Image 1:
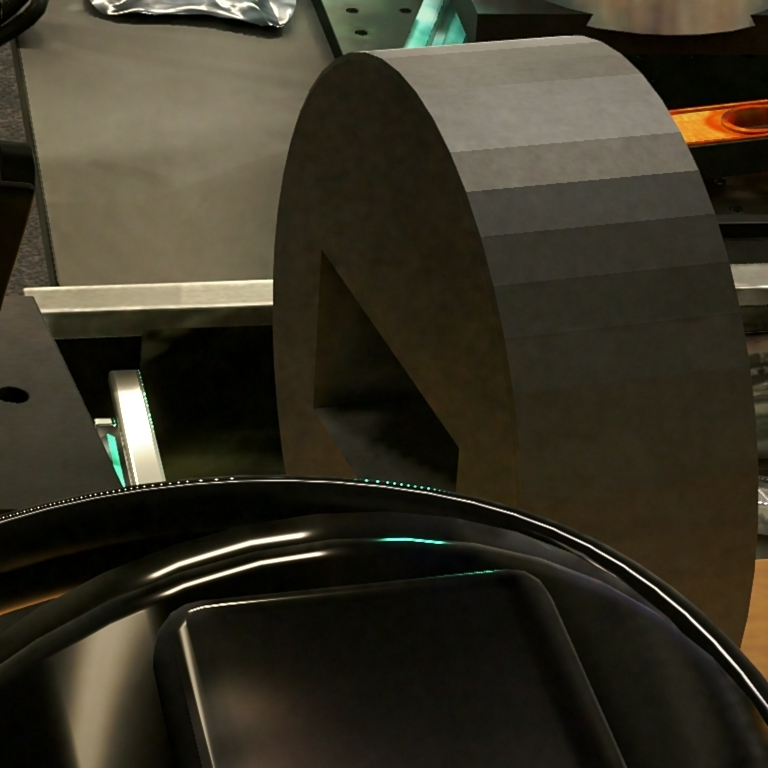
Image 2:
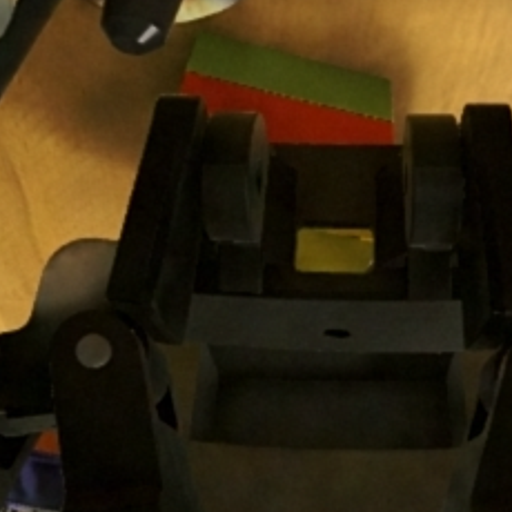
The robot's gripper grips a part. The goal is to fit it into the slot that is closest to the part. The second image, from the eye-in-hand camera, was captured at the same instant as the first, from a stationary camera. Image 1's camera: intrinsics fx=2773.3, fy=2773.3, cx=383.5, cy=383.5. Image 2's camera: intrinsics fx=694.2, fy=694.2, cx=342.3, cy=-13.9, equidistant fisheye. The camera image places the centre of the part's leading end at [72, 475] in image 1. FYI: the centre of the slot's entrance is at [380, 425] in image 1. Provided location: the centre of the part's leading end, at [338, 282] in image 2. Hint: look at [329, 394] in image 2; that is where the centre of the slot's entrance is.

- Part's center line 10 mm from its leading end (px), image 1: [18, 477]
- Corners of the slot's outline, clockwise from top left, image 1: [321, 249], [459, 445], [445, 617], [312, 408]
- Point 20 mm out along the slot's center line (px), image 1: [278, 437]
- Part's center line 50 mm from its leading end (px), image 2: [331, 160]
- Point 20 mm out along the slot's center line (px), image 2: [327, 367]
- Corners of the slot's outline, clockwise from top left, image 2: [202, 334], [459, 338], [469, 447], [188, 442]
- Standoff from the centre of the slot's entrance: 58.1 mm
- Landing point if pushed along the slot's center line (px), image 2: [340, 379]
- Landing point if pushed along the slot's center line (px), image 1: [373, 438]
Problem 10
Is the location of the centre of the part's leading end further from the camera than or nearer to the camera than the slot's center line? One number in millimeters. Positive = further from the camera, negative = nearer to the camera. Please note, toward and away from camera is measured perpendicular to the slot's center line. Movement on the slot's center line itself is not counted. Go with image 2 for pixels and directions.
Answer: 4.6
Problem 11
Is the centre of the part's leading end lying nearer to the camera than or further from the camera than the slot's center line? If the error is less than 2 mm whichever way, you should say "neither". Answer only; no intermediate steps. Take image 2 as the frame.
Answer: Further
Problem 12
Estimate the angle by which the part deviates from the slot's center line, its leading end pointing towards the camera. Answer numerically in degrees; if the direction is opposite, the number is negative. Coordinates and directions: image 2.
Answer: -7
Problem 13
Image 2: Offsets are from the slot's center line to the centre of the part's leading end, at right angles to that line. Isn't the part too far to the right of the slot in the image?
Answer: Yes
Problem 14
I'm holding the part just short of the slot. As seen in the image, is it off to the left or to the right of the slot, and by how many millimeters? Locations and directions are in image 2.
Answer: To the right, 3.5 mm
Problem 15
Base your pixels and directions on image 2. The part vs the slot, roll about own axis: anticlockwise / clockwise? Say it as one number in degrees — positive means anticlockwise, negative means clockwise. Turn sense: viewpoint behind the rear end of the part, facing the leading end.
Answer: 0
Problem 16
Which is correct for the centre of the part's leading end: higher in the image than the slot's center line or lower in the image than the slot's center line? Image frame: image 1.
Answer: Lower
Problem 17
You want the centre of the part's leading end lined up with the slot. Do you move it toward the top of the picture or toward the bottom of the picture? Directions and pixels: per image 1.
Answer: Up
